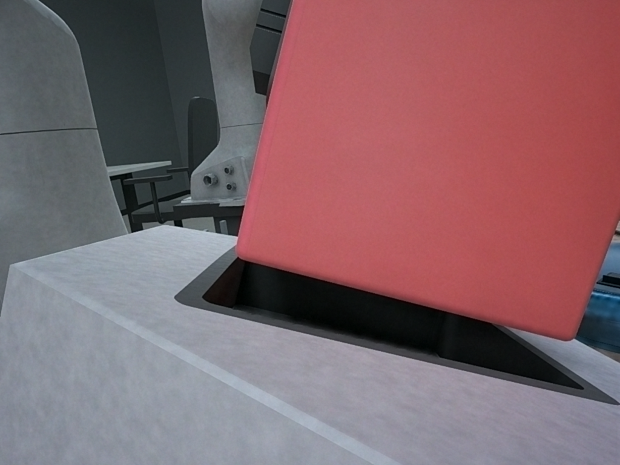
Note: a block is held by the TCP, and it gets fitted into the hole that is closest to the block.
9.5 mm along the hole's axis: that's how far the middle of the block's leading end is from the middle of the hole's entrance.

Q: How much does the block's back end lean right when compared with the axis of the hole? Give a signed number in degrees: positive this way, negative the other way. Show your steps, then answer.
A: Leading end at (376, 262)
50 mm back along its center line: (430, 81)
If it were straight, that would be at (424, 83)
The difference has a component of 5.1 px right
At about 3.86 px/mm, that's 5.1 / 3.86 = 1.3 mm
Its back end leans asin(1.3 / 50) = 1° that way, so its leading end points left
=> 1

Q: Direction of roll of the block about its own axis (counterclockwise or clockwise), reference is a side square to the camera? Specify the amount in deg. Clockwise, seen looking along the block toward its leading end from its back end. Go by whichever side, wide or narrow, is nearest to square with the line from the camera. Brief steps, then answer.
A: Across its leading end, its midline runs from (251, 230) to (496, 293)
Square to the camera, that would run from (258, 227) to (507, 302)
So it's rolled about 13° counterclockwise
=> 13° counterclockwise

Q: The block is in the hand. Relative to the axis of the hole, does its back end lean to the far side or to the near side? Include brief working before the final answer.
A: Leading end at (376, 262)
50 mm back along its center line: (430, 81)
If it were straight, that would be at (424, 83)
The difference has a component of 3.4 px to the near side
At about 1.22 px/mm, that's 3.4 / 1.22 = 2.8 mm
Its back end leans asin(2.8 / 50) = 3° that way, so its leading end points to the far side
=> near side

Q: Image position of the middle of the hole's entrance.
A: (366, 296)

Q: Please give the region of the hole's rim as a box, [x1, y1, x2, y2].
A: [197, 245, 593, 393]

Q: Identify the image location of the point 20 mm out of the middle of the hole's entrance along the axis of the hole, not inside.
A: (385, 226)

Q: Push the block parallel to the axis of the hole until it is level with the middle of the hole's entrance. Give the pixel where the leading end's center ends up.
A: (367, 295)
